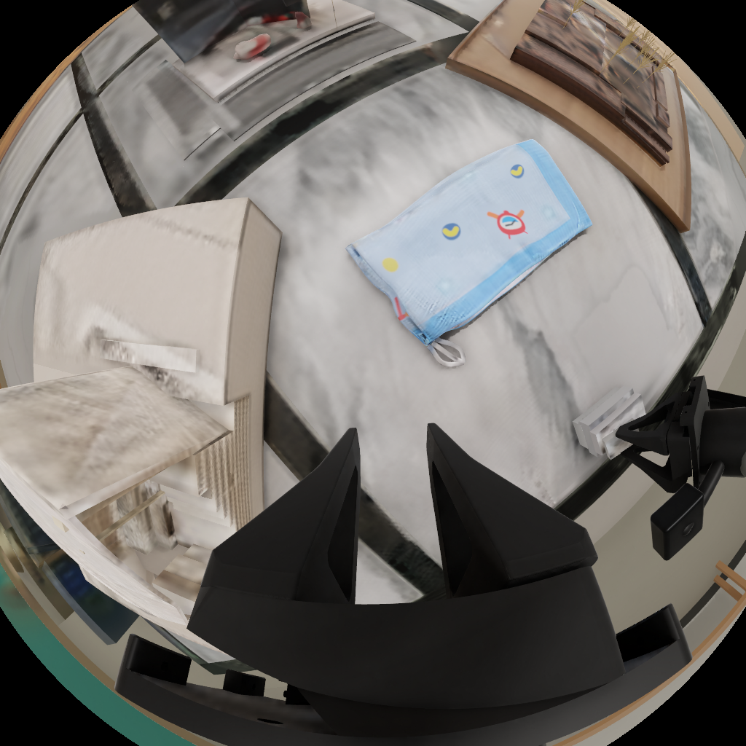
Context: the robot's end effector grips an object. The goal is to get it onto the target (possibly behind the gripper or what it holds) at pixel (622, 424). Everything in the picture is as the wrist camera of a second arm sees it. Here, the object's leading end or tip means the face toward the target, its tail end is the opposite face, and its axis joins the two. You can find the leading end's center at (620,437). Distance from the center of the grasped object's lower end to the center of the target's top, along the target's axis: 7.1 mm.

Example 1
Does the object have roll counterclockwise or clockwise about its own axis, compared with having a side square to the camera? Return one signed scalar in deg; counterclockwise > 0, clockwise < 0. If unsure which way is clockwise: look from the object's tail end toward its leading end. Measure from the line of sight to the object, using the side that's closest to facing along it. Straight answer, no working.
-23
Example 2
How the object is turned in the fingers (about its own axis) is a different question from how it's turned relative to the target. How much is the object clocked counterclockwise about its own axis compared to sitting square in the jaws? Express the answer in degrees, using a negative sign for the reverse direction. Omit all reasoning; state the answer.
+1
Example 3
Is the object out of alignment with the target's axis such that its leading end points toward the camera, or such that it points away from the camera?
Away
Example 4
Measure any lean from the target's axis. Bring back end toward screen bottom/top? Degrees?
Toward screen top, 11°
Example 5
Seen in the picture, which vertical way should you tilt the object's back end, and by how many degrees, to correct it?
Up, 11°
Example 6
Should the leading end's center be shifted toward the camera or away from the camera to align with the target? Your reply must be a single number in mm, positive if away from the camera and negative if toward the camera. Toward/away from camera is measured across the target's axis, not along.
+4.4
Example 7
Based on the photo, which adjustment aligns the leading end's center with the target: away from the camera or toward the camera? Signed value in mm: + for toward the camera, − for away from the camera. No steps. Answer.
-4.4
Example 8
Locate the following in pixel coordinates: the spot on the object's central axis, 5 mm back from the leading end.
(622,439)
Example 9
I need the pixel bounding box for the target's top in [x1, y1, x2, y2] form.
[595, 394, 646, 455]
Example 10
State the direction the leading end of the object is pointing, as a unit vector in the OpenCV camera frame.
[0.26, -0.22, 0.94]
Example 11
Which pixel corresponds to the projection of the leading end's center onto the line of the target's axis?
(626,426)
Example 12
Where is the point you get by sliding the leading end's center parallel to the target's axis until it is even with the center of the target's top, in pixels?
(616,435)
